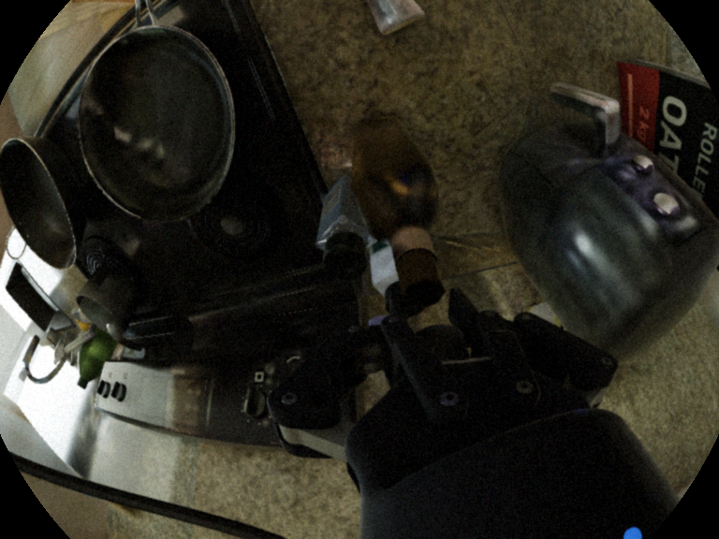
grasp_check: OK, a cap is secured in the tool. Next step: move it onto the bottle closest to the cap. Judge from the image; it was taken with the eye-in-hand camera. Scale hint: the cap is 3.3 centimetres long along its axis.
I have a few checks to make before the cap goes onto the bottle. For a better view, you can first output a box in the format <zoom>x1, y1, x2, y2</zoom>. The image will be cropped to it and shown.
<zoom>370, 250, 510, 390</zoom>
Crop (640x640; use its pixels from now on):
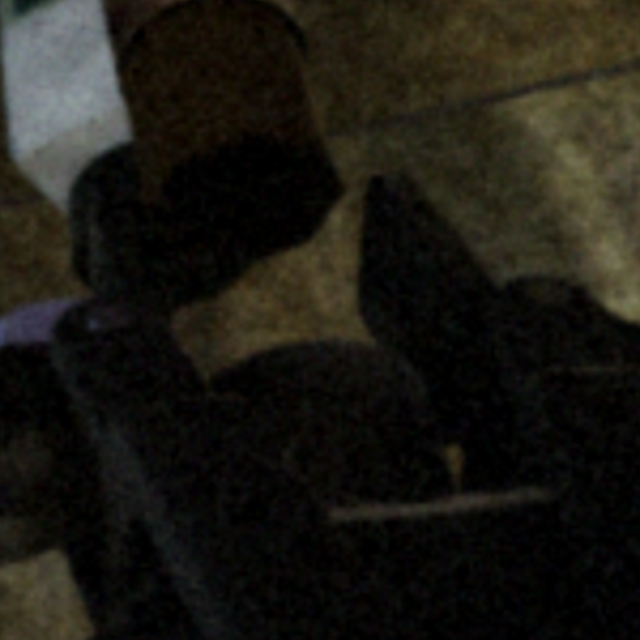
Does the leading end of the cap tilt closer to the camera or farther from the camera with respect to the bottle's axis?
farther
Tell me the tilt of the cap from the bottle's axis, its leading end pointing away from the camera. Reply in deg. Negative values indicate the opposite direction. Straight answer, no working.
6
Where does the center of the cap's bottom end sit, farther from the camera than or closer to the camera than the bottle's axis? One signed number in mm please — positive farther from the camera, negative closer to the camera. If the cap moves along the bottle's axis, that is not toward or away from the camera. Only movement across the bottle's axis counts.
10.3
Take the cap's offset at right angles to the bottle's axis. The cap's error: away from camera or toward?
Away from the camera.
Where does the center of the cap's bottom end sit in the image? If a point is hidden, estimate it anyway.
(299, 418)
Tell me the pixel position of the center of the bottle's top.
(246, 203)
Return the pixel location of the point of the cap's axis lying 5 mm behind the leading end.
(306, 451)
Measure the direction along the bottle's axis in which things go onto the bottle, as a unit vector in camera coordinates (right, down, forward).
[-0.02, -0.68, 0.73]
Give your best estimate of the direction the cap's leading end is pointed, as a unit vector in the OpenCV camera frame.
[0.02, -0.60, 0.80]
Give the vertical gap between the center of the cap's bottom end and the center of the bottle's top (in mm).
25.7 mm
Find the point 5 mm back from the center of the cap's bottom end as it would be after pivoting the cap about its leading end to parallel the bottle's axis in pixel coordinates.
(306, 454)
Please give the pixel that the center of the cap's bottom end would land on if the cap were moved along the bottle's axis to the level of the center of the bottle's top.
(261, 252)
